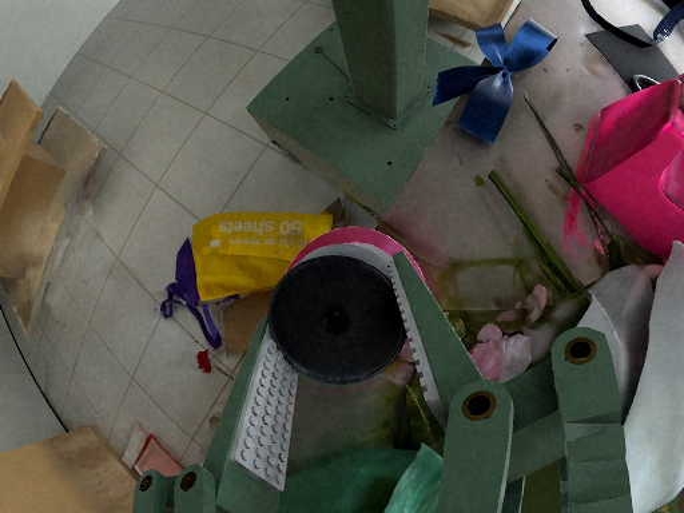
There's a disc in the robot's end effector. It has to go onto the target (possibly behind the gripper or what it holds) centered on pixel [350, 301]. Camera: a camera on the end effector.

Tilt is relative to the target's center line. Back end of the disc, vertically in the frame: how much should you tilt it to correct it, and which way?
19°, up
